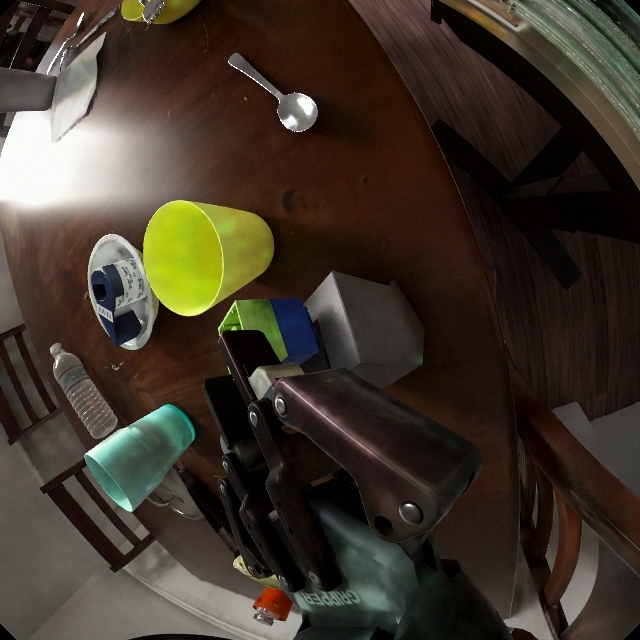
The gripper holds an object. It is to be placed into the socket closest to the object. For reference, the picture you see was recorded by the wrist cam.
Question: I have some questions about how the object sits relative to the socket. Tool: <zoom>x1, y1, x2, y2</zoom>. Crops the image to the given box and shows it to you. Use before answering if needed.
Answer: <zoom>210, 270, 390, 450</zoom>
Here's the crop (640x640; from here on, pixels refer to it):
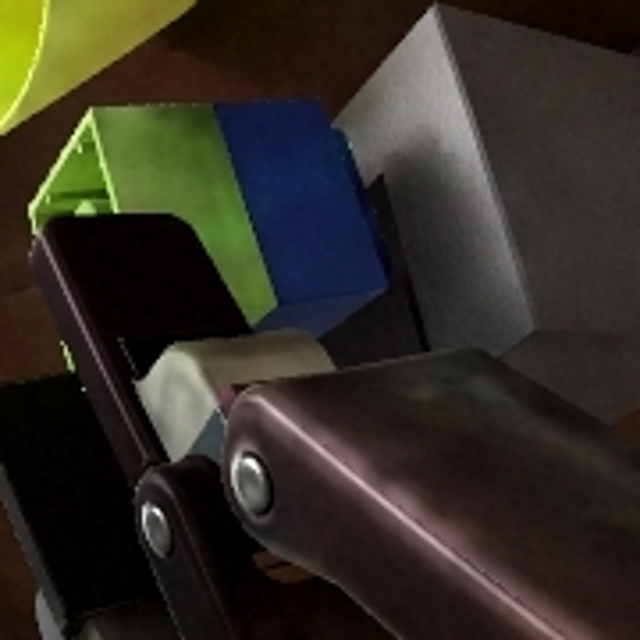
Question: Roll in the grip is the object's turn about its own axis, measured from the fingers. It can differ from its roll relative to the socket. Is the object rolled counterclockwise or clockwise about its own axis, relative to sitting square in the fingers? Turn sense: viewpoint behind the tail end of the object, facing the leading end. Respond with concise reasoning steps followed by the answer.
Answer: Across its leading end, its midline runs from [302, 159] to [354, 306]
Square in the fingers, that would run from [291, 175] to [367, 291]
So it's rolled about 19° clockwise
So: Clockwise
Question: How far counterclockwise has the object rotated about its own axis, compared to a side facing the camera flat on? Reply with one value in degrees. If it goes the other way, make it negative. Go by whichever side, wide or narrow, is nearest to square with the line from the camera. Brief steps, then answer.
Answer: Across its leading end, its midline runs from [302, 159] to [354, 306]
Square to the camera, that would run from [317, 150] to [337, 312]
So it's rolled about 21° counterclockwise
So: 21
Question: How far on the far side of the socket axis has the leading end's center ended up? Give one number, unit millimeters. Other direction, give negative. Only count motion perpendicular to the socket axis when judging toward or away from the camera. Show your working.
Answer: Leading end at [327, 231], socket at [352, 307]
Gap along the axis ≈ 7.1 mm
Pushed straight in, it lands at [364, 235]
Its miss has a component of 5.4 px closer to the camera
Scale that way ≈ 3.28 px/mm
Offset = 5.4 / 3.28 = 1.6 mm
So: -1.6
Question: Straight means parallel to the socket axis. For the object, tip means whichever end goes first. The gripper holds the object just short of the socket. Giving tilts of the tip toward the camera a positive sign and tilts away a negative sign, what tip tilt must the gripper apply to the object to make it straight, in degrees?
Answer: +4°
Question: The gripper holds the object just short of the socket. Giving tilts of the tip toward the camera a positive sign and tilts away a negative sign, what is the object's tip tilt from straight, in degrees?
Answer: -4°
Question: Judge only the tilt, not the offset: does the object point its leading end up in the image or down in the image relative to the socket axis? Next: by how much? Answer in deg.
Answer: Up, 11 degrees
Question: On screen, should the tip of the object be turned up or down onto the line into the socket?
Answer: down
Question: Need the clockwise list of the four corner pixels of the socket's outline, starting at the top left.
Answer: [382, 171], [431, 354], [324, 435], [289, 268]
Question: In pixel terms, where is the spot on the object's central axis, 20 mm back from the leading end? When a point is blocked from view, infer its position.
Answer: [220, 244]
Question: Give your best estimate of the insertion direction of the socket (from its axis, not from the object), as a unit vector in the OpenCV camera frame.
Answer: [0.82, 0.12, 0.56]
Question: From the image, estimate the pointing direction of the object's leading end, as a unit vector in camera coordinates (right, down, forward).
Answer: [0.78, -0.07, 0.62]
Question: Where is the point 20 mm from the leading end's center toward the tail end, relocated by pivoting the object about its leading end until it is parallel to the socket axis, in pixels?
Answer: [216, 219]
